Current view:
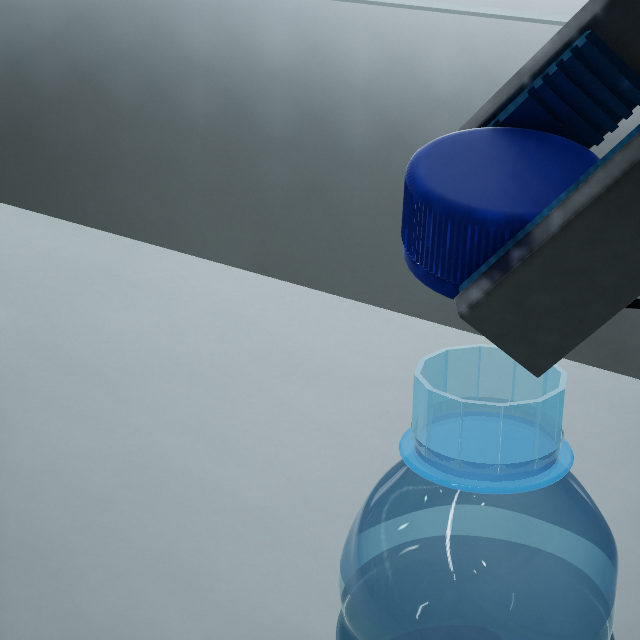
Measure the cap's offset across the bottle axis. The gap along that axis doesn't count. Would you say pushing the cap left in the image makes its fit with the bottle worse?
No
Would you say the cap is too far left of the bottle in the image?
No
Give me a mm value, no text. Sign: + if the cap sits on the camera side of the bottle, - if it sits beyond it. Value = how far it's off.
24
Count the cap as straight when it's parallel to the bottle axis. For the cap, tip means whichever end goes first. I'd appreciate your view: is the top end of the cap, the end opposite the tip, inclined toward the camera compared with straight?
Yes
